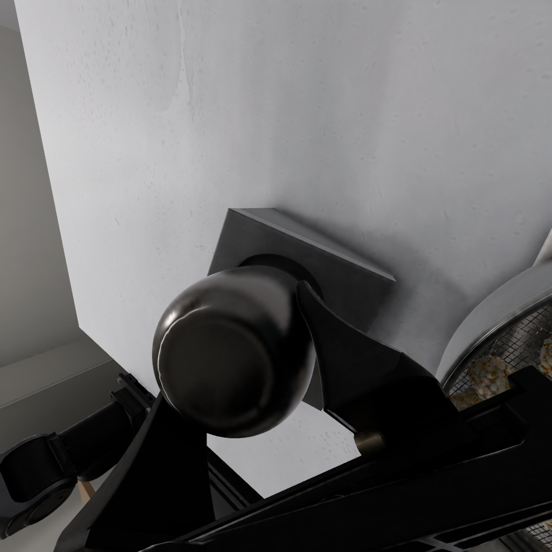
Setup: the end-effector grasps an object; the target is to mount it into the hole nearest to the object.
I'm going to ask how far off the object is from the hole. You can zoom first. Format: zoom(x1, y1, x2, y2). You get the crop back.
zoom(140, 200, 400, 460)
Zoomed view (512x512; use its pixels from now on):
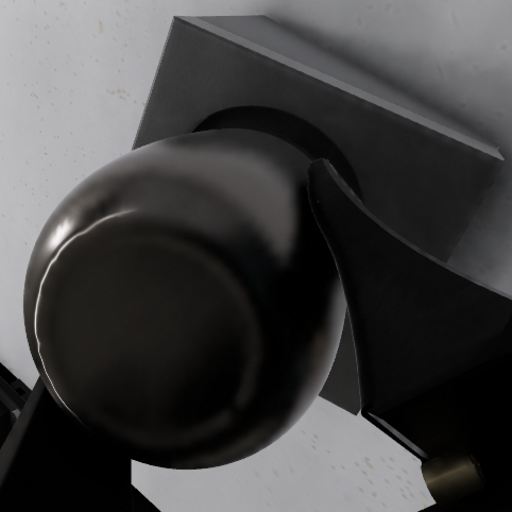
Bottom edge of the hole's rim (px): (256, 308)
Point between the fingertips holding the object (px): (207, 259)
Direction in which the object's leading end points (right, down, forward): [0.19, -0.15, 0.97]
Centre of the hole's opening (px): (255, 212)
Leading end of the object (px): (241, 229)

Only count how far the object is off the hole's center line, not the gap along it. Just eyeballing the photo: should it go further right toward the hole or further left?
It should go further right.

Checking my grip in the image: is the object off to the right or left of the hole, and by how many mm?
Left, 3 mm
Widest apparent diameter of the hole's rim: 215 px
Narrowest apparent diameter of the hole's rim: 193 px

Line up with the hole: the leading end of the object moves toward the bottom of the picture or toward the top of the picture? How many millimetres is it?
Up, 4 mm
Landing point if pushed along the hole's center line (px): (246, 222)

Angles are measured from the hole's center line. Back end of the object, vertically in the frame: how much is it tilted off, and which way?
5°, up

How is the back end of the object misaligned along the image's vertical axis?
Tilted up

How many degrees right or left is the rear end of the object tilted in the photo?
4° right.

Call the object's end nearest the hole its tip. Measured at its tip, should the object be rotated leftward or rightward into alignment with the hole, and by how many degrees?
Rightward, 4°
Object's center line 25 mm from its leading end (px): (220, 255)
